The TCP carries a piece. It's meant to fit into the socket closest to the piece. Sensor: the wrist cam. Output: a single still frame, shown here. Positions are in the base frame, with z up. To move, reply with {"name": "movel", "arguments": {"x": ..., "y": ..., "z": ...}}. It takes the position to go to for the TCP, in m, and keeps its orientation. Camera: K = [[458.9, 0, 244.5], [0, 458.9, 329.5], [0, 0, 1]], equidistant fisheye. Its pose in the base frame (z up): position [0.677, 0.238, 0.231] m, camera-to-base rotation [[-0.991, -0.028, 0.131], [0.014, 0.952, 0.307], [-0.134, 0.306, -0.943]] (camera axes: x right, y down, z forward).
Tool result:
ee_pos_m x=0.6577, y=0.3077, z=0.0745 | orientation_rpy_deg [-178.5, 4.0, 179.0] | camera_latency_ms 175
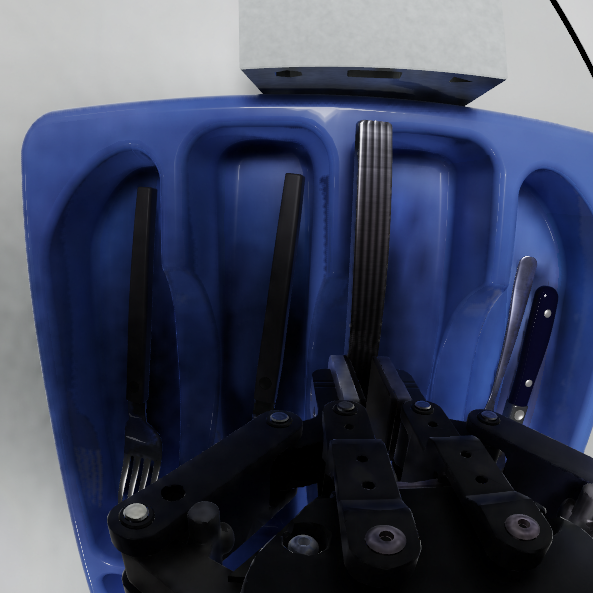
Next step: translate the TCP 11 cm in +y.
{"name": "movel", "arguments": {"x": 0.6577, "y": 0.4177, "z": 0.0745}}

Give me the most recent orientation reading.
[-178.5, 4.0, 179.0]
